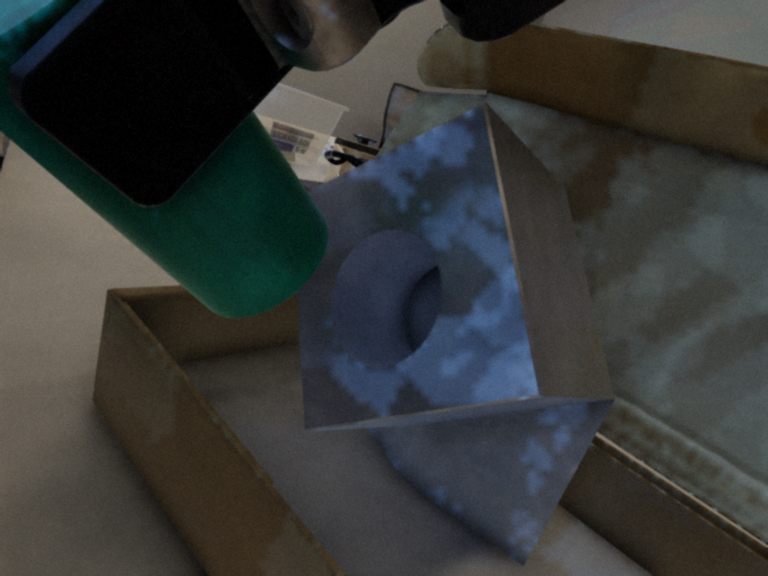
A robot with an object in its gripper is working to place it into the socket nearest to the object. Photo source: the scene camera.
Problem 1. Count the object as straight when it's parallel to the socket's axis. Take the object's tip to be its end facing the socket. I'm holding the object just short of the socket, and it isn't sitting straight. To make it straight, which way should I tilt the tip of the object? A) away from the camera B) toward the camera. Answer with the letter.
B

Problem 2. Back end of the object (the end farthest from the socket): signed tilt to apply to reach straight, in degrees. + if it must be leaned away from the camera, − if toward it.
6°

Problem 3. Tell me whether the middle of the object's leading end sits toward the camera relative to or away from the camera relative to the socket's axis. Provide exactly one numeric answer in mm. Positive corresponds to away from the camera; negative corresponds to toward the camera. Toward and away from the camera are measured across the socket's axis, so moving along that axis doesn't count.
16.7

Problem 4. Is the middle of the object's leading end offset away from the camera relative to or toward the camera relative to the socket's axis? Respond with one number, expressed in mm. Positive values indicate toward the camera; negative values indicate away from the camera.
-16.7

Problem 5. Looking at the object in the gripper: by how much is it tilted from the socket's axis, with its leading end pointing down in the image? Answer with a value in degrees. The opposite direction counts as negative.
25

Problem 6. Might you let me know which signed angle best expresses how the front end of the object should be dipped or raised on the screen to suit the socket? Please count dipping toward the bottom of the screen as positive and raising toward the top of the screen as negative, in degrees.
-25°

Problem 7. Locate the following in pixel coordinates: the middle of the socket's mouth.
(381, 297)

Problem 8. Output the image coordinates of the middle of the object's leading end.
(263, 257)

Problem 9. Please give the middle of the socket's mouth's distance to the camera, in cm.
11.9 cm

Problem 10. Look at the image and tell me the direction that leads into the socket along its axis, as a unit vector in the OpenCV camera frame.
[0.59, 0.18, 0.79]

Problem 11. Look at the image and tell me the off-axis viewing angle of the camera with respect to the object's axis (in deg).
51 degrees

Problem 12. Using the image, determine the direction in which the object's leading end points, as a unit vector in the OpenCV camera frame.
[0.34, 0.55, 0.76]

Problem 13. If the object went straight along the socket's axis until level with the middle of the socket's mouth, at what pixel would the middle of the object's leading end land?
(333, 277)
